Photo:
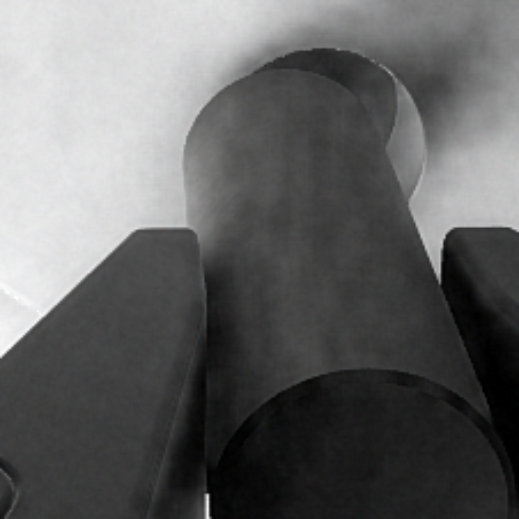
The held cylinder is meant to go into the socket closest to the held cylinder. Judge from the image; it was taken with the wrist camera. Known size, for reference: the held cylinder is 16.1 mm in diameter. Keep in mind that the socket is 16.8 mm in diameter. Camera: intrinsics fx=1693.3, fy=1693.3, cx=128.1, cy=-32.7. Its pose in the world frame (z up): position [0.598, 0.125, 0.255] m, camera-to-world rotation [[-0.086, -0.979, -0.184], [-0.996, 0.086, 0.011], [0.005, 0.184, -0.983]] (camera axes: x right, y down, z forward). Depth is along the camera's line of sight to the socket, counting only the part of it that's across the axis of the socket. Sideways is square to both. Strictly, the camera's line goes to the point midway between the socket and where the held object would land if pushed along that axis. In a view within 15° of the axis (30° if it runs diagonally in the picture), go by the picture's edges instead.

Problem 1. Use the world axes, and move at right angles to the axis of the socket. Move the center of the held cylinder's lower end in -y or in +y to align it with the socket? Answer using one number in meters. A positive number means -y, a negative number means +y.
0.0033
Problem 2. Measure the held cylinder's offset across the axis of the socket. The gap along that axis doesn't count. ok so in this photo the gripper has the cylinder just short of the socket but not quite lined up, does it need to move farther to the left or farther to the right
farther to the right
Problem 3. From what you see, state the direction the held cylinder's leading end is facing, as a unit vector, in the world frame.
[0.08, -0.01, -1.00]
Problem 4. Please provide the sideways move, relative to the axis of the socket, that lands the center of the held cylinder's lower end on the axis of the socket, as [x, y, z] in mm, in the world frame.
[0.1, -3.3, 0.0]
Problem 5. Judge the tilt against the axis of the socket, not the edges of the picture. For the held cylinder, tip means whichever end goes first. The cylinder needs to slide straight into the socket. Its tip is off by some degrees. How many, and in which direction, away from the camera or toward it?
4 degrees, toward the camera.
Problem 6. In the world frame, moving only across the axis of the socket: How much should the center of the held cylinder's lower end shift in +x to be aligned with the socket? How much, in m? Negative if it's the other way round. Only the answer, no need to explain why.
0.0001
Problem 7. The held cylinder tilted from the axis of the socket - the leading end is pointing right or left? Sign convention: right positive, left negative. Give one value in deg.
2
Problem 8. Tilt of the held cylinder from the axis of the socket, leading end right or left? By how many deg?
Right, 2°
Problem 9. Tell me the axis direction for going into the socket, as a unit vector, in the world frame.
[0.00, 0.00, -1.00]
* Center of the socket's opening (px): (320, 150)
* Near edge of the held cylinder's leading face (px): (249, 72)
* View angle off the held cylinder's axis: 22°
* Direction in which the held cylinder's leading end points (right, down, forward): [0.00, -0.26, 0.97]
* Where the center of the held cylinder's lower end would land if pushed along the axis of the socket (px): (280, 155)
